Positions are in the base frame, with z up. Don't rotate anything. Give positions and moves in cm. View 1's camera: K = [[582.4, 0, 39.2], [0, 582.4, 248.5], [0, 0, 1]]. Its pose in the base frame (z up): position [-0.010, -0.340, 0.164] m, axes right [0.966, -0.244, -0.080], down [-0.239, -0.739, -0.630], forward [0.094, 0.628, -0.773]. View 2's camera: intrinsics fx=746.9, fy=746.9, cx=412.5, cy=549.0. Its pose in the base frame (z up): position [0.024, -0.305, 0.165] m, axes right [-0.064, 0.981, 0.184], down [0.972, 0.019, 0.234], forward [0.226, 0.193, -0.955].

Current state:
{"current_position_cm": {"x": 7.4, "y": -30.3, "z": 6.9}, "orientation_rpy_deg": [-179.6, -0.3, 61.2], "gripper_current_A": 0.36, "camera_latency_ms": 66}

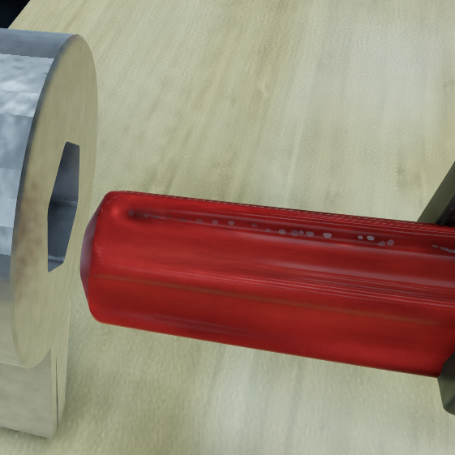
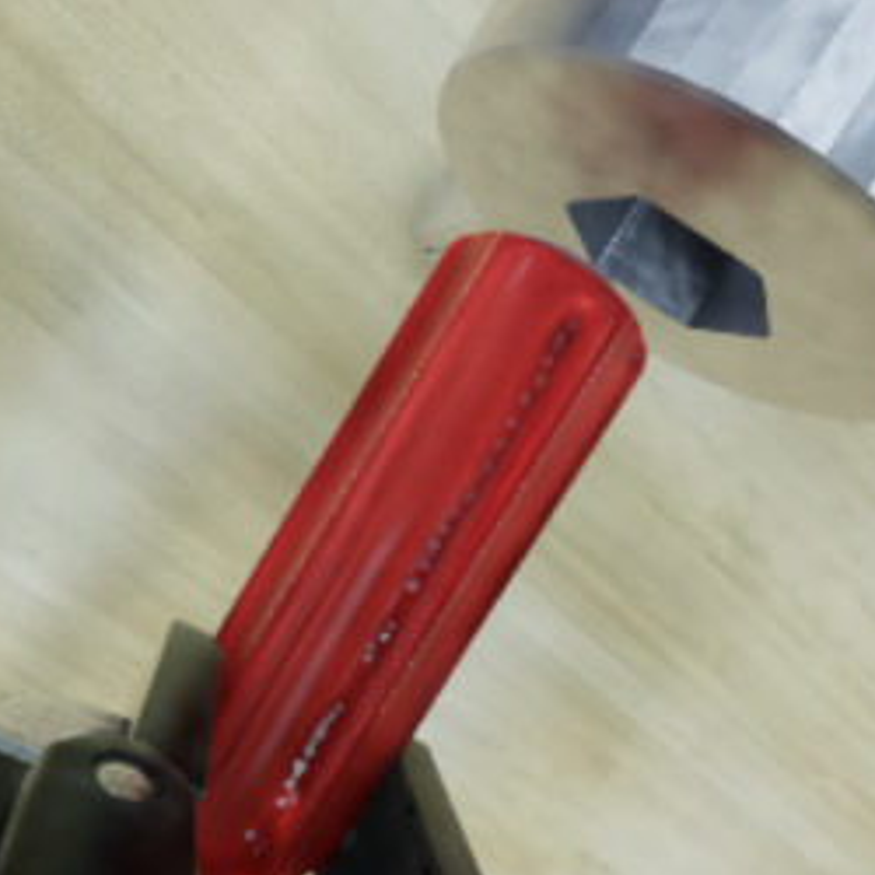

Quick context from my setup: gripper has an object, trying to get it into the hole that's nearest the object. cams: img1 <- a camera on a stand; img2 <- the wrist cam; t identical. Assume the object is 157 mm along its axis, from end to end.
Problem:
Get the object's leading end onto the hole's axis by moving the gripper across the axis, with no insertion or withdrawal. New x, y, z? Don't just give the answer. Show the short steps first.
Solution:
Now at {"x": 7.4, "y": -30.3, "z": 6.9}
Move by {"x": 0.5, "y": 0.9, "z": 0.1}
x: 7.4 + 0.5 = 7.9
y: -30.3 + 0.9 = -29.4
z: 6.9 + 0.1 = 7.0
Answer: {"x": 7.9, "y": -29.4, "z": 7.0}

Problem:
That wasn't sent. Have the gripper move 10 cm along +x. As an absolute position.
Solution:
{"x": 17.4, "y": -30.3, "z": 6.9}
